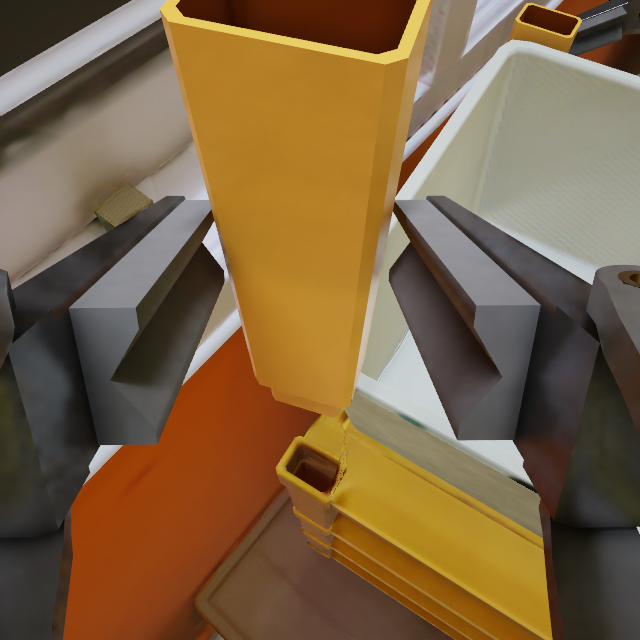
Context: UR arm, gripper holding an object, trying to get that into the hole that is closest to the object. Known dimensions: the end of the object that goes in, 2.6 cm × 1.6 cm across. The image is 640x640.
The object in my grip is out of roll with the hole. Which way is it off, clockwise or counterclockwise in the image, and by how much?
Counterclockwise, by 13.7°.
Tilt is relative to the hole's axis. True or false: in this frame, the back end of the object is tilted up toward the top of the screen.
True
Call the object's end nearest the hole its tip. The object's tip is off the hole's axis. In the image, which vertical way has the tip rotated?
Down
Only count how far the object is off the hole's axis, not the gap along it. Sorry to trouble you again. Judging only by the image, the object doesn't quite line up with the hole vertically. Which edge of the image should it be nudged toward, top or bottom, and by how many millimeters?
Bottom, 3.7 mm
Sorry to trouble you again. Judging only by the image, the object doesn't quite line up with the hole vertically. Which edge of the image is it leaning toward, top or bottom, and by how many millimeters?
Top, 3.7 mm
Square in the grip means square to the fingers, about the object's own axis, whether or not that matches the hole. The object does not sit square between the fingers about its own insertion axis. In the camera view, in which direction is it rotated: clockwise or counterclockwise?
Clockwise
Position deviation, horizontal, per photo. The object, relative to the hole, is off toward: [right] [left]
Right
